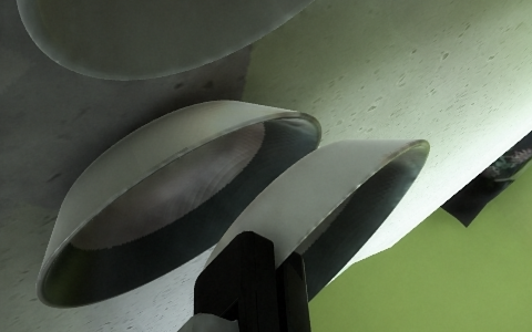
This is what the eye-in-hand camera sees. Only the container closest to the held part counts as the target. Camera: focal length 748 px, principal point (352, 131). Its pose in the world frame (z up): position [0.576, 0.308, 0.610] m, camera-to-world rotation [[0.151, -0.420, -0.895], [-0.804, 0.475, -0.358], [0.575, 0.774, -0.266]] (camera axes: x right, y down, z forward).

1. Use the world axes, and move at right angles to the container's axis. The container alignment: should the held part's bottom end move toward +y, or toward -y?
+y
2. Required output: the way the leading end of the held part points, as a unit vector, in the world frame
[-0.04, 0.19, -0.98]
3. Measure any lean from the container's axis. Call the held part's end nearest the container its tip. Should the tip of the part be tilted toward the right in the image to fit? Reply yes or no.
yes
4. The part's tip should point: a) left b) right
b
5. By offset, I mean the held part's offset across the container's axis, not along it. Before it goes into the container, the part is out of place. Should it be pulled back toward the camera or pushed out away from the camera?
Pushed out
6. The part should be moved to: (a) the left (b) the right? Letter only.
a
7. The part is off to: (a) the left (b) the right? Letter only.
b
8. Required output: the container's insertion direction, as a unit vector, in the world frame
[0.00, 0.00, -1.00]
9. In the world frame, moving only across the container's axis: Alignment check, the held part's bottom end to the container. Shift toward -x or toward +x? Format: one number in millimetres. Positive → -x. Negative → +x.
6
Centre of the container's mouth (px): (192, 213)
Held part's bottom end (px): (272, 213)
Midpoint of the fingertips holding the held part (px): (250, 265)
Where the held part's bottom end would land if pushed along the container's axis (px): (246, 175)
